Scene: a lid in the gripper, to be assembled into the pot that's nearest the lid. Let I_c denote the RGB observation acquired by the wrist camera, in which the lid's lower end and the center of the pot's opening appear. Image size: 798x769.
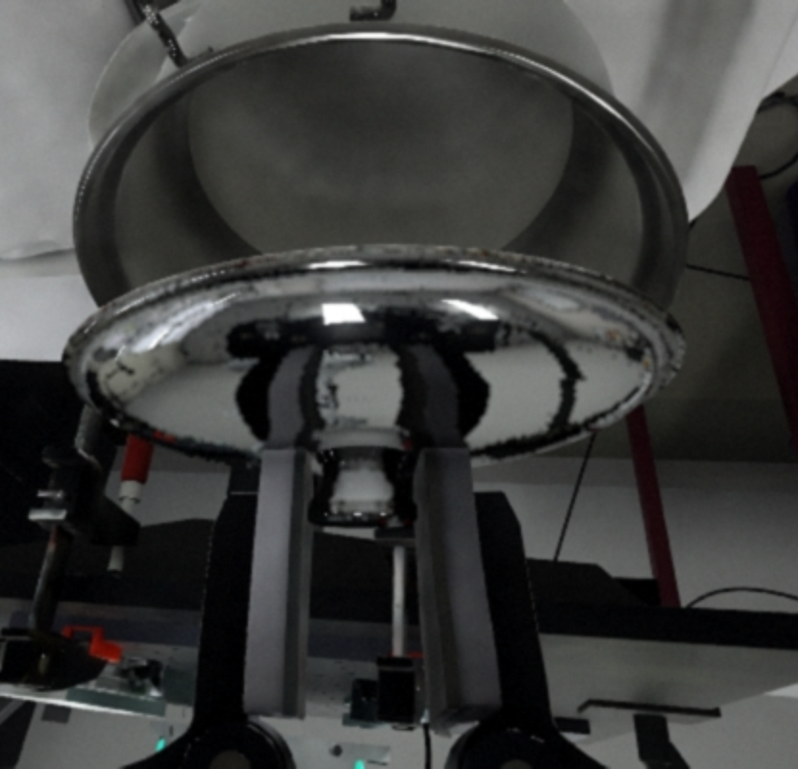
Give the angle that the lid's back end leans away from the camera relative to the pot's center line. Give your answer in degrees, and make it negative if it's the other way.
12

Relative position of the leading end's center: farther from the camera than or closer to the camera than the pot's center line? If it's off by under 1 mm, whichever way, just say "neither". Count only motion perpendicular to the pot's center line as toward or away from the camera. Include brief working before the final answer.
Leading end at x=364, y=378, pot at x=363, y=309
Gap along the axis ≈ 14.3 mm
Pushed straight in, it lands at x=368, y=309
Its miss has a component of 0.6 px closer to the camera
Scale that way ≈ 3.49 px/mm
Offset = 0.6 / 3.49 = 0.2 mm
Answer: neither

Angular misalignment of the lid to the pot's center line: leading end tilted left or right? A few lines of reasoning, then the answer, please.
Leading end at x=364, y=378
20 mm back along its center line: x=366, y=501
If it were straight, that would be at x=356, y=493
The difference has a component of 11.8 px right
At about 6.62 px/mm, that's 11.8 / 6.62 = 1.8 mm
Its back end leans asin(1.8 / 20) = 5° that way, so its leading end points left
Answer: left

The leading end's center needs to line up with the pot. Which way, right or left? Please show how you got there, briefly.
Leading end at x=364, y=378, pot at x=363, y=309
Gap along the axis ≈ 14.3 mm
Pushed straight in, it lands at x=368, y=309
Its miss has a component of 5.5 px right
Scale that way ≈ 5.69 px/mm
Offset = 5.5 / 5.69 = 1.0 mm
Answer: left

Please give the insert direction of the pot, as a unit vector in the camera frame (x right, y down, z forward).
[0.11, -0.86, 0.51]

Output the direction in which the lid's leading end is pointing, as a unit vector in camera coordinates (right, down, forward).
[0.01, -0.95, 0.32]
